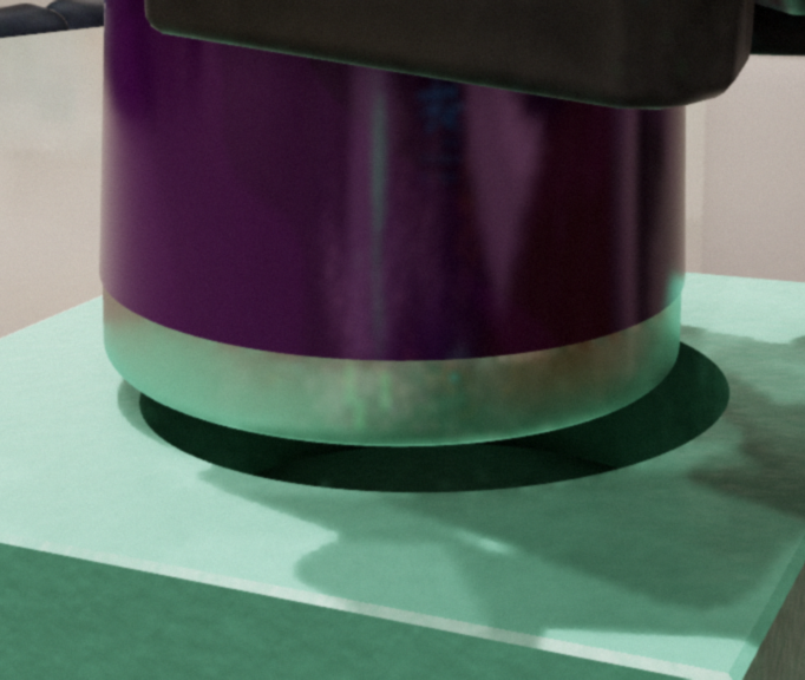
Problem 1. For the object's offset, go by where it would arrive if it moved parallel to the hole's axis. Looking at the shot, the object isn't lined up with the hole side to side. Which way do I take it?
Right

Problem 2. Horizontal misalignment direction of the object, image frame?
left

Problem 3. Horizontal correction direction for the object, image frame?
right

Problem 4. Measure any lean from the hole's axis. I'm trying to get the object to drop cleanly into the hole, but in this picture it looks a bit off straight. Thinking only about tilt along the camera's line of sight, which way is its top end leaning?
Toward the camera

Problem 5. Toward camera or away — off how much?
5.3 mm away from the camera.

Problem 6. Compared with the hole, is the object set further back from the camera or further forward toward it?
Further back

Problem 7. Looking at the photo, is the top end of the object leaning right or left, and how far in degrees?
Right, 2°

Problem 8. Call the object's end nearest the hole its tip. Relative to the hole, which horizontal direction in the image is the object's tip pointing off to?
Left
